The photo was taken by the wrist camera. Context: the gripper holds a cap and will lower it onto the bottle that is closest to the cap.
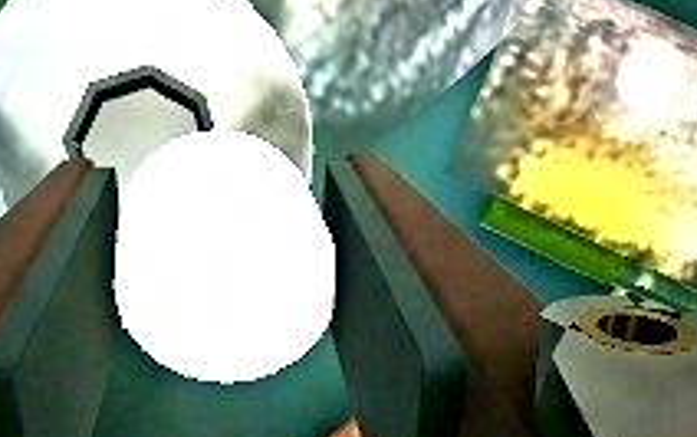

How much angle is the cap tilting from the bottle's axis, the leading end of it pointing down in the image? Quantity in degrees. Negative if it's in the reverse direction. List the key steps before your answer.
Leading end at (218, 230)
10 mm back along its center line: (219, 258)
If it were straight, that would be at (224, 233)
The difference has a component of 24.9 px down in the image
At about 7.78 px/mm, that's 24.9 / 7.78 = 3.2 mm
Its back end leans asin(3.2 / 10) = 19° that way, so its leading end points up in the image
So: -19

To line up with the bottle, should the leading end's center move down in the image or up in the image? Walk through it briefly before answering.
Leading end at (218, 230), bottle at (142, 149)
Gap along the axis ≈ 8.3 mm
Pushed straight on, it lands at (214, 228)
Its miss has a component of 79.7 px down in the image
Scale that way ≈ 6.88 px/mm
Offset = 79.7 / 6.88 = 11.6 mm
So: up

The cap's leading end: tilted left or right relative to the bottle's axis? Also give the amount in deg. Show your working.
Leading end at (218, 230)
10 mm back along its center line: (219, 258)
If it were straight, that would be at (224, 233)
The difference has a component of 4.9 px left
At about 7.66 px/mm, that's 4.9 / 7.66 = 0.6 mm
Its back end leans asin(0.6 / 10) = 3° that way, so its leading end points right
So: 3 degrees right
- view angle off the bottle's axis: 3 degrees
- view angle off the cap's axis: 21 degrees
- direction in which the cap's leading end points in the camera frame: [-0.03, -0.52, 0.85]
